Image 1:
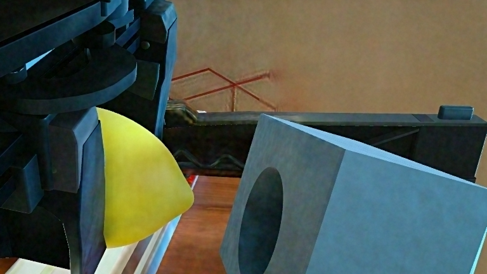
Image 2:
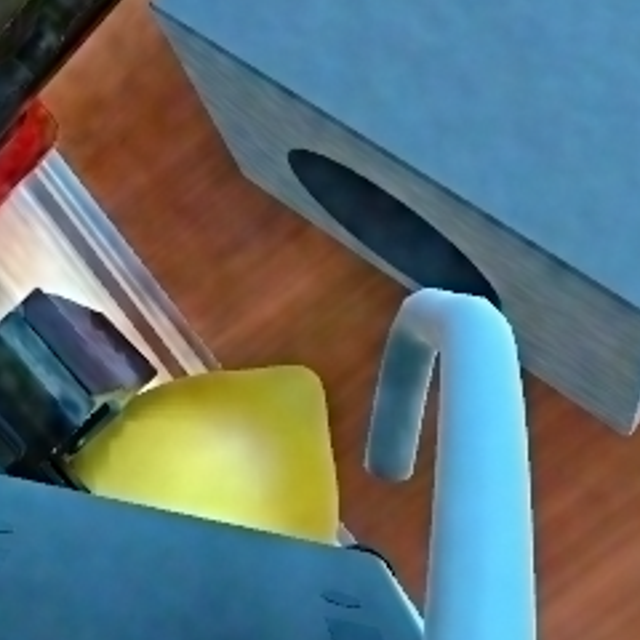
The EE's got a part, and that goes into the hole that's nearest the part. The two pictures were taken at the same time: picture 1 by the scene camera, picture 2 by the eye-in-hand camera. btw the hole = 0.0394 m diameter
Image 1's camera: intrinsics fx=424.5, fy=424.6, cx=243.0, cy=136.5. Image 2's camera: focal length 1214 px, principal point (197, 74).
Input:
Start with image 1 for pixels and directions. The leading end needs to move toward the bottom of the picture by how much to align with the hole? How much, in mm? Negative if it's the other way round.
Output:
2

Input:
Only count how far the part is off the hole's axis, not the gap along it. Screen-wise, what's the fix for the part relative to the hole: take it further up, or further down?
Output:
Take it further down on the screen.

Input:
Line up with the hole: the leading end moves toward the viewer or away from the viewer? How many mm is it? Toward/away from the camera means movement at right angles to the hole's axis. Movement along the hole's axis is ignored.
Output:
5 mm away

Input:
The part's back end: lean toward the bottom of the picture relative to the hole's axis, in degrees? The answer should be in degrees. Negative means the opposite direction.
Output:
-1
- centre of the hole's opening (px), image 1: (258, 223)
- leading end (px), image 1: (193, 201)
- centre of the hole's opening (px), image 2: (391, 233)
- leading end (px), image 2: (312, 371)
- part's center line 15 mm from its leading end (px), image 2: (247, 456)
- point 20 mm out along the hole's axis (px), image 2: (311, 338)
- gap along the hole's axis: 24 mm
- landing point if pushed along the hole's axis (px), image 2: (412, 240)
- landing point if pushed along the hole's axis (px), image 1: (265, 217)
